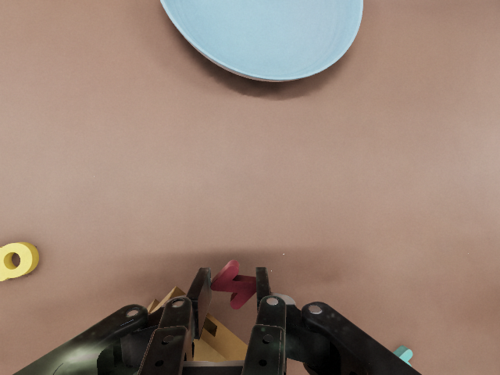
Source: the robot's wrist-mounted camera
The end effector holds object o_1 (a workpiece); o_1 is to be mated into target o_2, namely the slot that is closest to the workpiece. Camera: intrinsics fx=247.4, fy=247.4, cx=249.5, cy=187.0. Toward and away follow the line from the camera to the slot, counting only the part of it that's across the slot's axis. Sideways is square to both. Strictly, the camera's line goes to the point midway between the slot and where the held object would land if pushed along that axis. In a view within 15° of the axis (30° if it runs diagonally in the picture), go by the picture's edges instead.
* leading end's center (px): (223, 296)
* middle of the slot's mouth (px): (201, 319)
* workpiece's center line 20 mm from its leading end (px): (243, 274)
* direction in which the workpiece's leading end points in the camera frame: [-0.67, 0.73, 0.12]
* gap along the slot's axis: 15.6 mm
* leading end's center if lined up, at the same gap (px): (217, 302)
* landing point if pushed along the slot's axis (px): (207, 312)
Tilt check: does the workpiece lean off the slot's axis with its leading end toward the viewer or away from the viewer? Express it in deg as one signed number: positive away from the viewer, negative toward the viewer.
-1
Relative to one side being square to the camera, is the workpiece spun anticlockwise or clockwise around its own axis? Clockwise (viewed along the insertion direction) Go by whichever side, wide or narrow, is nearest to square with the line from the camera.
anticlockwise
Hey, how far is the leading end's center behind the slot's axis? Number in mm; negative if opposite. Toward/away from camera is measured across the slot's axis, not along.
9.5
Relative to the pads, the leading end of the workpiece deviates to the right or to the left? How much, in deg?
left, 44°
